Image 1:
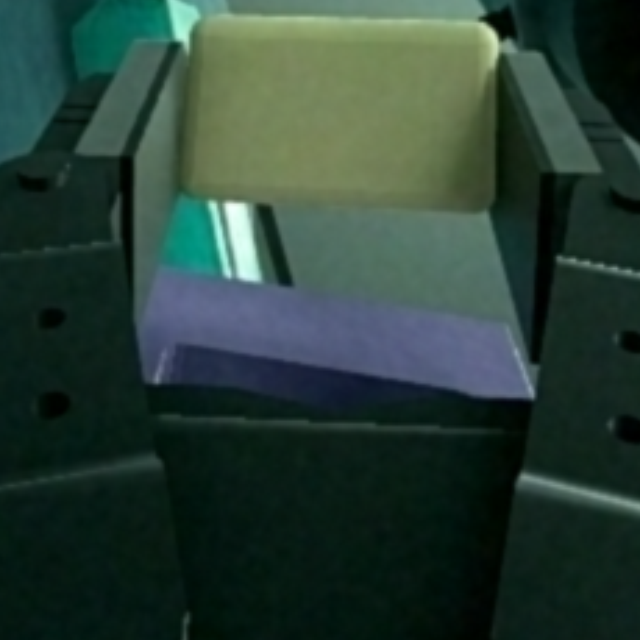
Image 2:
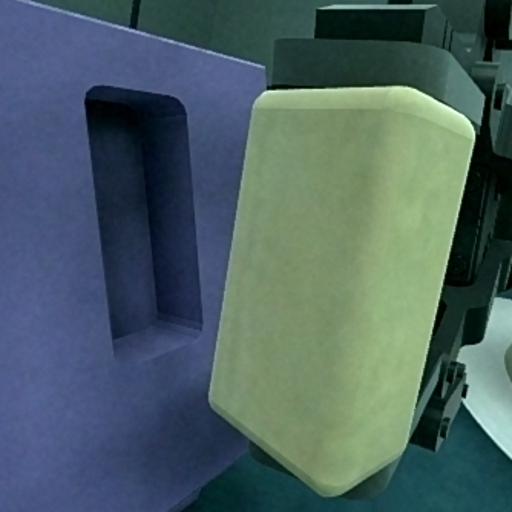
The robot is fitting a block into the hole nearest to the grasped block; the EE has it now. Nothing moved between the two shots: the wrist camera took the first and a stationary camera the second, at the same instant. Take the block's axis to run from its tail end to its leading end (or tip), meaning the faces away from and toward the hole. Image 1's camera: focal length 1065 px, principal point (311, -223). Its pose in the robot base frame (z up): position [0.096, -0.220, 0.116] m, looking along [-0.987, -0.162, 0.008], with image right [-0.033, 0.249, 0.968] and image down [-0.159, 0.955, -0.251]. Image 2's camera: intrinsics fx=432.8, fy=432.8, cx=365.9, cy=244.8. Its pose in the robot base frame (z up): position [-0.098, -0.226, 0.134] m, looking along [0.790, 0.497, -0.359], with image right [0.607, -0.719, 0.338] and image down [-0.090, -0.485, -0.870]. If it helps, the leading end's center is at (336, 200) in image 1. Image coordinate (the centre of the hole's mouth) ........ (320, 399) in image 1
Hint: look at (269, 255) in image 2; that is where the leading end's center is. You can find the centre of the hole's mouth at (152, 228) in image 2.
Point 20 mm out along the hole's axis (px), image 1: (344, 252)
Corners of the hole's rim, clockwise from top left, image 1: (166, 340), (474, 392), (495, 465), (147, 406)
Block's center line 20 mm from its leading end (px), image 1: (339, 51)
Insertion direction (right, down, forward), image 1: [-0.16, 0.99, -0.04]
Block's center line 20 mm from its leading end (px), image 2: (378, 300)
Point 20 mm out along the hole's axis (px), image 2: (234, 236)
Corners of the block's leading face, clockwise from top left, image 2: (248, 87), (332, 116), (285, 381), (200, 406)
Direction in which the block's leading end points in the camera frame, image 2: [-0.75, -0.24, 0.61]
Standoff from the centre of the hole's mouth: 26.8 mm
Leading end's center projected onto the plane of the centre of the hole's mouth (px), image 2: (153, 241)
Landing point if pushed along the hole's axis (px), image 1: (304, 396)

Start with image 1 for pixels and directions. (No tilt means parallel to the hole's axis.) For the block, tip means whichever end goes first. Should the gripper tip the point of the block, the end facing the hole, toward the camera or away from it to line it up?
Away from it

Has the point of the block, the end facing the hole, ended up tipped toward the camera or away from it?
Toward the camera

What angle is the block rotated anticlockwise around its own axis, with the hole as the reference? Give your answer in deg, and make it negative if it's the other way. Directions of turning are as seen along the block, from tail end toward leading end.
-7.9

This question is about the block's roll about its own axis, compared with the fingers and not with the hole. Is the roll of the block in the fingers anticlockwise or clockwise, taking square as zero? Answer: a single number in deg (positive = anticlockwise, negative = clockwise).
-6.2

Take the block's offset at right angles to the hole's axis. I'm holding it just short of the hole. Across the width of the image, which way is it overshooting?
To the left.

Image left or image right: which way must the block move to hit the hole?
Image right

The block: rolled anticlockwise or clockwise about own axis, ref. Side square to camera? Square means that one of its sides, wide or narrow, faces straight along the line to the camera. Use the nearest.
Clockwise

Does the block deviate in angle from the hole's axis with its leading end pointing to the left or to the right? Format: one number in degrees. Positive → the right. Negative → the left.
8.9

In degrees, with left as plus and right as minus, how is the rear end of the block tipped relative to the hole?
+8.9°

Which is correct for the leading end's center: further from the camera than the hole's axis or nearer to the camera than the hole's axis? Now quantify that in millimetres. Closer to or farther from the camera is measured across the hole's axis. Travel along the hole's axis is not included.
Nearer, 0.3 mm

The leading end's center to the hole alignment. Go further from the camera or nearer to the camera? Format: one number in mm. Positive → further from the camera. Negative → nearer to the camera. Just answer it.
0.3

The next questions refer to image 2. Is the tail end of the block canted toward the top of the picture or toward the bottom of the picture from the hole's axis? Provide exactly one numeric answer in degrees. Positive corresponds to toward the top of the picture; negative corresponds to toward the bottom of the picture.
-10.1

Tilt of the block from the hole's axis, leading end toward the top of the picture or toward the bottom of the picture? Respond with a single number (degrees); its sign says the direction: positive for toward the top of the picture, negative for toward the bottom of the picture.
10.1
